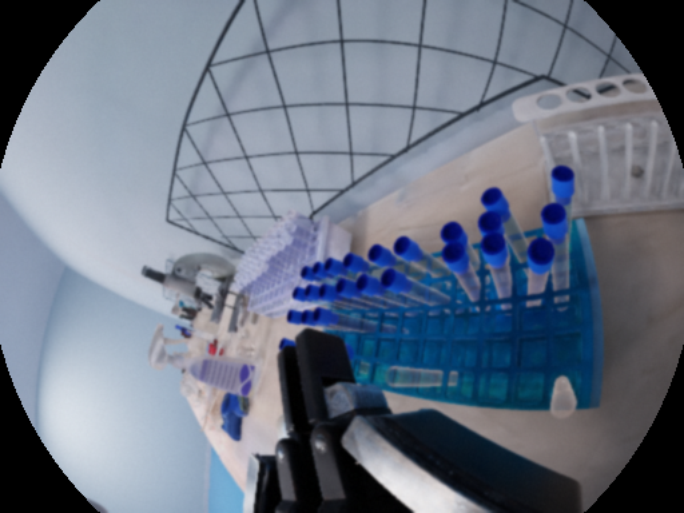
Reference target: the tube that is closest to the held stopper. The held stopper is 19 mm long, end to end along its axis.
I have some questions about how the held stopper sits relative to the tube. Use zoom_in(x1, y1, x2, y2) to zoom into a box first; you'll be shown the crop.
zoom_in(290, 290, 430, 430)
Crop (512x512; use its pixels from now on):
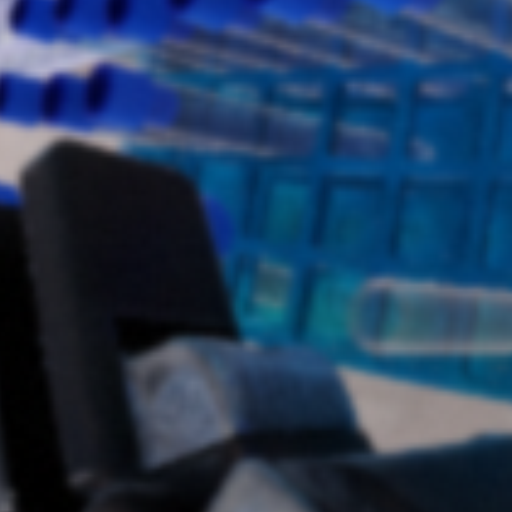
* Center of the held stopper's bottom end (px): (207, 229)
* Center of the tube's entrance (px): (374, 315)
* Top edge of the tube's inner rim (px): (379, 284)
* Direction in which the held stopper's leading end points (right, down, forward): [0.67, 0.22, 0.71]
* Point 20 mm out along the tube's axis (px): (288, 308)
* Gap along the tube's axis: 35 mm
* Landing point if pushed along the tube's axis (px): (367, 257)
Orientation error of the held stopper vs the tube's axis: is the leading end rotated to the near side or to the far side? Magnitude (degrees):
Hard to tell from this view: probably between 4° to the far side and 34° to the far side. A closer look or another angle would help.
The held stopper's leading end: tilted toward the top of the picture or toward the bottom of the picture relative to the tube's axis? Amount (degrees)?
Hard to tell from this view: somewhere between 24° up and 6° down. I'd look again from closer, or from another side.
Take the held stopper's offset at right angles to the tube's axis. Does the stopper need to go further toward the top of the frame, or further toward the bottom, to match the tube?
Further toward the bottom
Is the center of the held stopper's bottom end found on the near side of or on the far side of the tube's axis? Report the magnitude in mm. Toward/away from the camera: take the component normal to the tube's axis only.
3 mm to the far side
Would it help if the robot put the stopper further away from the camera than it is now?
No
